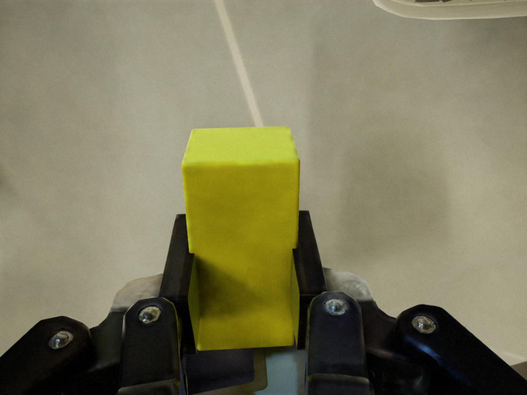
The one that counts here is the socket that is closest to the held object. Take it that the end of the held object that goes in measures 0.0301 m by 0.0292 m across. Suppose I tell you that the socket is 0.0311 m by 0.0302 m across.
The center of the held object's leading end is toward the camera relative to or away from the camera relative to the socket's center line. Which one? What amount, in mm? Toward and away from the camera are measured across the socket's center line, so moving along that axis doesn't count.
Away, 4 mm
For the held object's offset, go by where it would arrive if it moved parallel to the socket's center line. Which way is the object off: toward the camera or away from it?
Away from the camera, 4 mm.
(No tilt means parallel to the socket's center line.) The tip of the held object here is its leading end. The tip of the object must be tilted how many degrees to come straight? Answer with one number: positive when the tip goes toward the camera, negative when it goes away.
+4°
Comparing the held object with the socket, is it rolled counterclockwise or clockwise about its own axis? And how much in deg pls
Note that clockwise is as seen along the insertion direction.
Clockwise, 1°
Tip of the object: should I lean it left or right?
Right.
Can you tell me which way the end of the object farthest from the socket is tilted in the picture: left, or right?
Right
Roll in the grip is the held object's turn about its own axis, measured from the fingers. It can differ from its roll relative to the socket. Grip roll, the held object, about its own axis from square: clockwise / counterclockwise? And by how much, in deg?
Counterclockwise, 1°
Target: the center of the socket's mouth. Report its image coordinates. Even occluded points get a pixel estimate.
(206, 355)
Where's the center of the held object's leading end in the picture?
(245, 317)
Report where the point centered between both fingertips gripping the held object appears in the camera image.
(243, 236)
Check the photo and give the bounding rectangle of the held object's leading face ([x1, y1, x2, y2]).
[197, 289, 296, 352]
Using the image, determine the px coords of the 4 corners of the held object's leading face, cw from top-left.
(202, 293), (285, 289), (296, 346), (197, 352)
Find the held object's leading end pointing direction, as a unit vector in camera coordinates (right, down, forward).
[0.01, 0.90, 0.43]
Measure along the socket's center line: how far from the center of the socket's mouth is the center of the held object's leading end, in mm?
6 mm
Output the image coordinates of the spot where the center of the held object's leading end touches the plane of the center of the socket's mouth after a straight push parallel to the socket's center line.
(249, 330)
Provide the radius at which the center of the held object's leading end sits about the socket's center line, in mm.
16 mm
